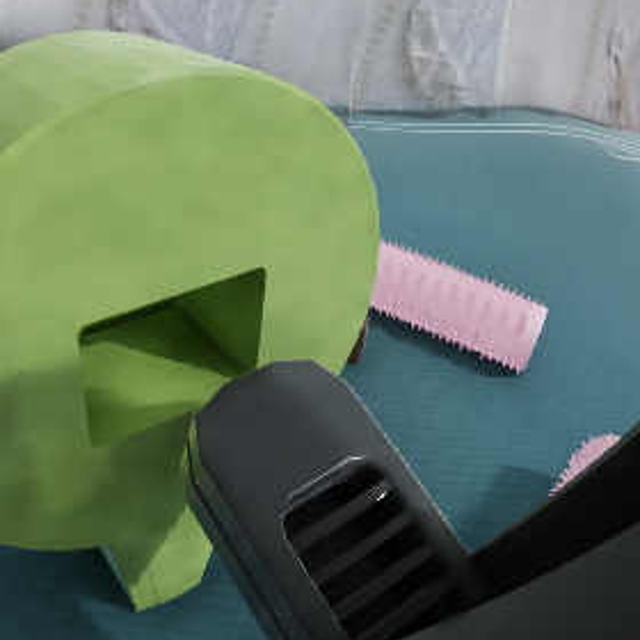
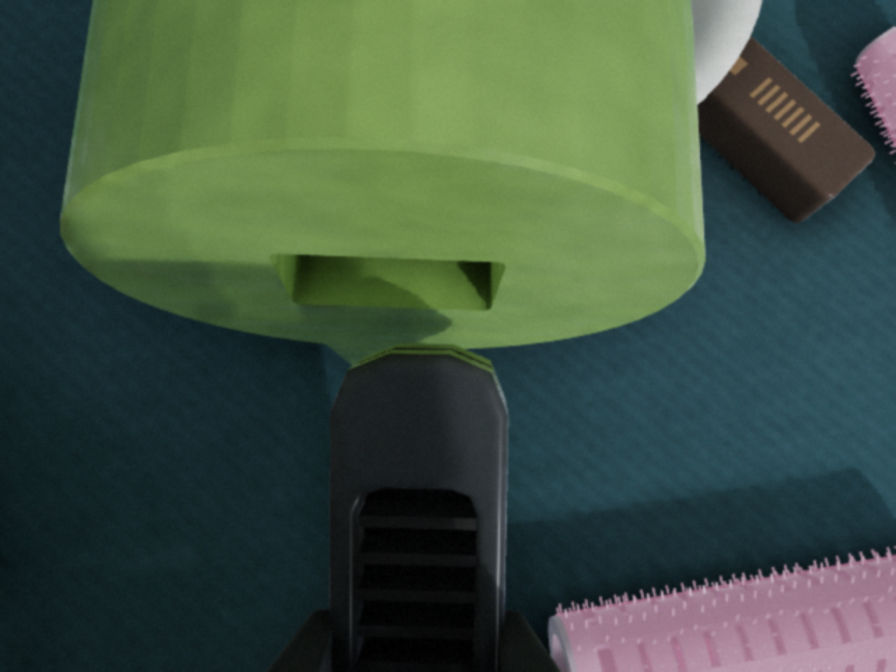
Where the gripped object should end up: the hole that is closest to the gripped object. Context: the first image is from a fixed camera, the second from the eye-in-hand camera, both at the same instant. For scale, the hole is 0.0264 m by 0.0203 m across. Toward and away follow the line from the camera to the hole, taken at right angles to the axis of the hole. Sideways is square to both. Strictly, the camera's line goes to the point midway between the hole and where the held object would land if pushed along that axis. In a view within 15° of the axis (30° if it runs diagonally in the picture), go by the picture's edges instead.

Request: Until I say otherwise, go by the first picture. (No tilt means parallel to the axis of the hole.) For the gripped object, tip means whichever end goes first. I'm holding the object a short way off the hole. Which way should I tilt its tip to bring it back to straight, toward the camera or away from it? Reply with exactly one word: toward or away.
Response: away
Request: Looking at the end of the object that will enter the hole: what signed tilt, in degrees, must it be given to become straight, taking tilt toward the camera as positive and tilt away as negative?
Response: -16°
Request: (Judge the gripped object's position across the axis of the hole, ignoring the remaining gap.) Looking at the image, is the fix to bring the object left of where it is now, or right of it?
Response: The fix is to bring it left.
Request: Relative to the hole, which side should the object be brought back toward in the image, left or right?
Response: Left
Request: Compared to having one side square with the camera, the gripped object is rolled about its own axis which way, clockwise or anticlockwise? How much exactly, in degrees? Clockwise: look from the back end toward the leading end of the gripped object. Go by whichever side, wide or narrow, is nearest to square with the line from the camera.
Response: Clockwise, 25 degrees
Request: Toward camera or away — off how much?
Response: 5.2 mm away from the camera.
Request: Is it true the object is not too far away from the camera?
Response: No
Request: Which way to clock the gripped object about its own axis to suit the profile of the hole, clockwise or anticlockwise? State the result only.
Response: Clockwise
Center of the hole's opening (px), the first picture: (178, 360)
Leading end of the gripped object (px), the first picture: (235, 400)
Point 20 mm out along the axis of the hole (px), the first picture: (271, 462)
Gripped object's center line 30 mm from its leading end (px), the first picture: (367, 601)
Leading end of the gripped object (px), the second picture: (423, 348)
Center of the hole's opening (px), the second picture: (390, 285)
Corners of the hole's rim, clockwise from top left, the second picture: (266, 253), (507, 262), (490, 310), (294, 303)
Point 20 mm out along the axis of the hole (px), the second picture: (383, 449)
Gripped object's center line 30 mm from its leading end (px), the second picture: (420, 582)
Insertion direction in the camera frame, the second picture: [0.03, -0.97, 0.23]
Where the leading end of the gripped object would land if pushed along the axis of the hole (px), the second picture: (425, 294)
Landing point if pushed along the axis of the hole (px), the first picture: (206, 369)
